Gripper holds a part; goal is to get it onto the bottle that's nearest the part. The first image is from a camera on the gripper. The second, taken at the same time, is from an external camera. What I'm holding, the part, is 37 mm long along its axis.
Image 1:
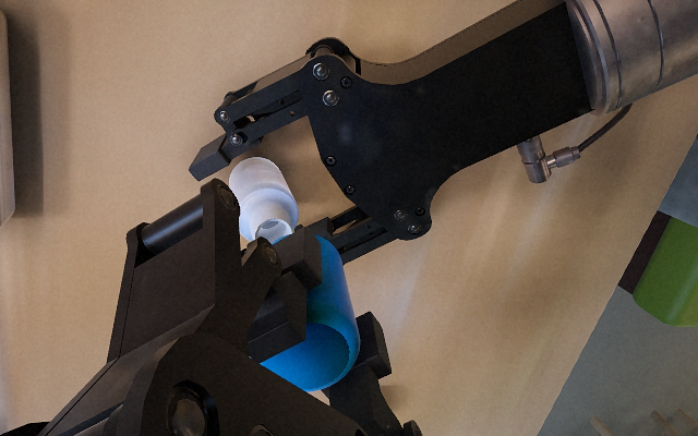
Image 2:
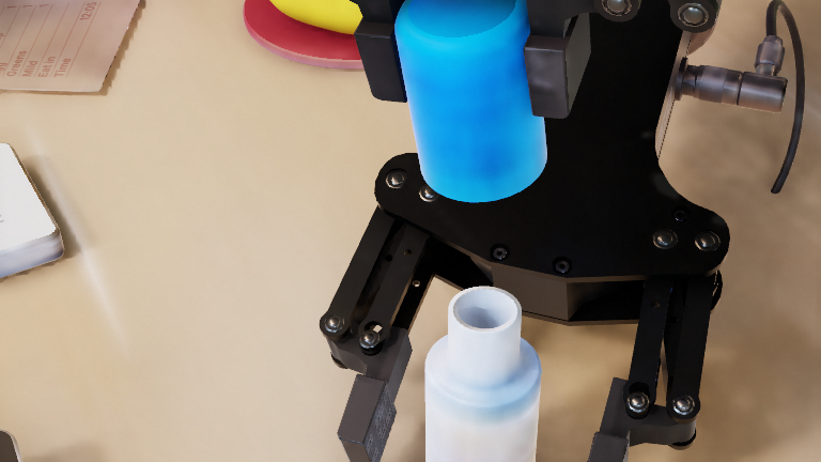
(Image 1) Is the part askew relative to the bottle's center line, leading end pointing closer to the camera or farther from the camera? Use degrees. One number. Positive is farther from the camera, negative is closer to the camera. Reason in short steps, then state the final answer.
If it were straight, the part would be seen about 34° from end-on
It's seen about 32° from end-on
Its tail end leans 34 - 32 = 2° closer to the camera, so its leading end points farther from the camera
=> 2
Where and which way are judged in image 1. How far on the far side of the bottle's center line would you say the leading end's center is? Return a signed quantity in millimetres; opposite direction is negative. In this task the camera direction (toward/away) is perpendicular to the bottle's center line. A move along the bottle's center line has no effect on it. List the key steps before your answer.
Image 1: leading end at (300, 270), bottle at (273, 235)
Image 2: leading end at (483, 158), bottle at (484, 310)
Let g be the gap along the axis, d the offset away from image 1's camera, and s the offset to the right in image 1
s ≈ 4.5 mm
In image 1 it looks 12.9 mm out along the axis: 0.47 g + 0.88 d - 0.03 s = 12.9
In image 2 it looks 30.8 mm out along the axis: 0.75 g - 0.37 d + 0.56 s = 30.8
Solving: g = 35.6 mm, d = -4.2 mm
=> -4.2
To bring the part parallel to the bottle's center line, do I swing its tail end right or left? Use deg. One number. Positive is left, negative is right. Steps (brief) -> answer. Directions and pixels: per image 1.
Leading end at (300, 270)
30 mm back along its center line: (305, 335)
If it were straight, that would be at (325, 333)
The difference has a component of 19.6 px left
At about 4.13 px/mm, that's 19.6 / 4.13 = 4.7 mm
Its tail end leans asin(4.7 / 30) = 9° that way, so its leading end points right
=> -9
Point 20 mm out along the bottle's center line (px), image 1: (282, 261)
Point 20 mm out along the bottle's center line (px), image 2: (487, 238)
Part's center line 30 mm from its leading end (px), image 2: (466, 38)
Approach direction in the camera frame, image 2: [0.01, 0.79, 0.62]
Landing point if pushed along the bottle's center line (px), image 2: (479, 291)
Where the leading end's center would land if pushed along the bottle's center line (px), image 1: (281, 221)
